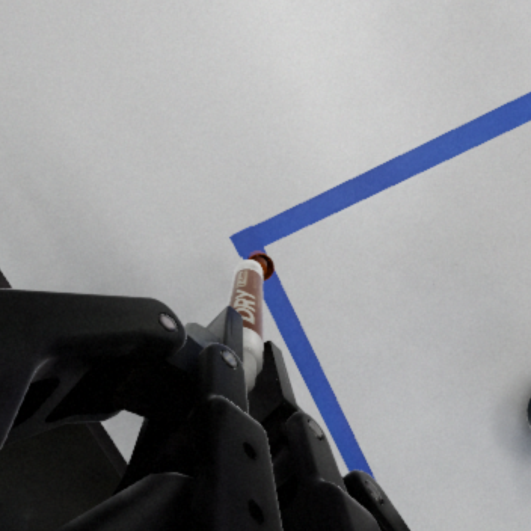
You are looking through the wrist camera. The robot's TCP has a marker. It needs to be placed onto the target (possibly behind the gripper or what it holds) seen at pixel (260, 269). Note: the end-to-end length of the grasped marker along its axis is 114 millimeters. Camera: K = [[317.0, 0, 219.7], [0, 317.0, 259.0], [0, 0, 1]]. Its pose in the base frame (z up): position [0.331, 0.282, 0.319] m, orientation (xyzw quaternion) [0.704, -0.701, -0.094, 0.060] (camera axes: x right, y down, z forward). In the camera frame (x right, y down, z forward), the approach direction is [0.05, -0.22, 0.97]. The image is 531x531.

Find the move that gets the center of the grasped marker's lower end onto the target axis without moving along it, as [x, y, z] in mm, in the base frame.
[0.3, -7.7, 0.0]
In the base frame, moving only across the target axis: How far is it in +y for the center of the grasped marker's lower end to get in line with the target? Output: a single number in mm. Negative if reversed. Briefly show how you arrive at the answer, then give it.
Move right ≈ 7.7 mm, along [0.00, -1.00, 0.00]
Move down in the image ≈ -0.3 mm, along [-1.00, 0.00, 0.00]
y: 7.7 × -1.0 + -0.3 × 0.0 = -7.7 mm
=> -7.7
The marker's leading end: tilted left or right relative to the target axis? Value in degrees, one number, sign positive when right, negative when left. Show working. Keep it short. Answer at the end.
Leading end at x=248, y=272
50 mm back along its center line: x=244, y=309
If it were straight, that would be at x=252, y=300
The difference has a component of 8.0 px left
At about 2.12 px/mm, that's 8.0 / 2.12 = 3.8 mm
Its rear end leans asin(3.8 / 50) = 4° that way, so its leading end points right
=> 4
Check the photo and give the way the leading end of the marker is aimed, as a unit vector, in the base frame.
[0.10, -0.08, -0.99]
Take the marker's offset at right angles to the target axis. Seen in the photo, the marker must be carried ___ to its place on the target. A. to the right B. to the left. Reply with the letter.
A
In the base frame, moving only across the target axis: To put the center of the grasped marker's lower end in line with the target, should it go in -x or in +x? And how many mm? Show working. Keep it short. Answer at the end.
Move right ≈ 7.7 mm, along [0.00, -1.00, 0.00]
Move down in the image ≈ -0.3 mm, along [-1.00, 0.00, 0.00]
x: 7.7 × 0.0 + -0.3 × -1.0 = 0.3 mm
=> +x, 0.3 mm
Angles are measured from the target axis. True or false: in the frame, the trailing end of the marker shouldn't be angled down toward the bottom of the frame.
True
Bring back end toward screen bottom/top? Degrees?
Toward screen top, 6°
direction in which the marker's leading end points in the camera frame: [0.12, -0.31, 0.94]
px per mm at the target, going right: 1.6
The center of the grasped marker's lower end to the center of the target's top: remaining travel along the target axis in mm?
Can't tell exactly from this far: about 0 to 12 mm. A closer look would help.
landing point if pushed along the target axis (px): x=248, y=270
